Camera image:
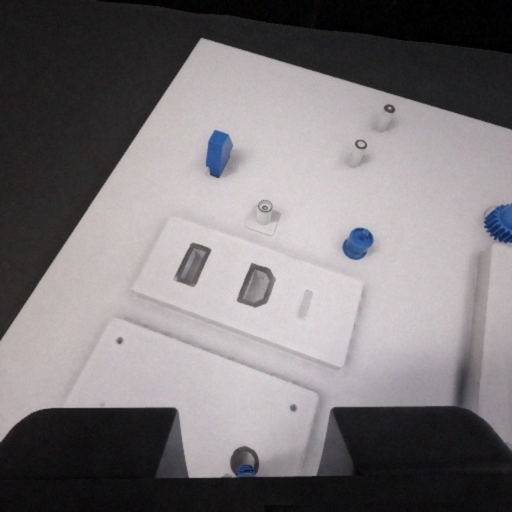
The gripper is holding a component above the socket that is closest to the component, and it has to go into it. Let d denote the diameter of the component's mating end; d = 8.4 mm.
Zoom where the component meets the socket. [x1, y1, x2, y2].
[210, 412, 310, 512]
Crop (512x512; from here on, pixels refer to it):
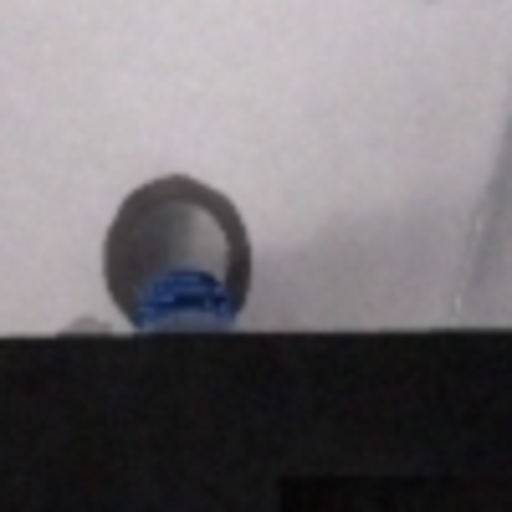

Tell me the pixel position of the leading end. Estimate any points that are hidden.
[186, 321]

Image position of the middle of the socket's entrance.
[177, 259]

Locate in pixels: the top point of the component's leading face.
[186, 265]

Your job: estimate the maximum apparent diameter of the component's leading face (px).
110 px

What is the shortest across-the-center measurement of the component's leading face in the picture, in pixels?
99 px

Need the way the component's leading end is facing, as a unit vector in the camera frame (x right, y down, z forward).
[-0.03, 0.25, 0.97]

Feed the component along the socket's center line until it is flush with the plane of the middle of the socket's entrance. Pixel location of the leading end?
[184, 317]

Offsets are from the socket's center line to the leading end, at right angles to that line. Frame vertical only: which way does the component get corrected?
Toward the top

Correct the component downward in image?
No

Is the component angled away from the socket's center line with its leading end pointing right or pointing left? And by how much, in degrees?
Hard to tell from this view: somewhere between 15.0 degrees left and 29.0 degrees right. A closer look or another angle would help.

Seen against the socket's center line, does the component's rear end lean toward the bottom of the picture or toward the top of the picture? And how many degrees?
Can't tell exactly from this view: probably between 10.0 degrees up and 29.0 degrees down. A closer look or another angle would help.

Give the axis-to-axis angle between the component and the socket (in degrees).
10.9 degrees
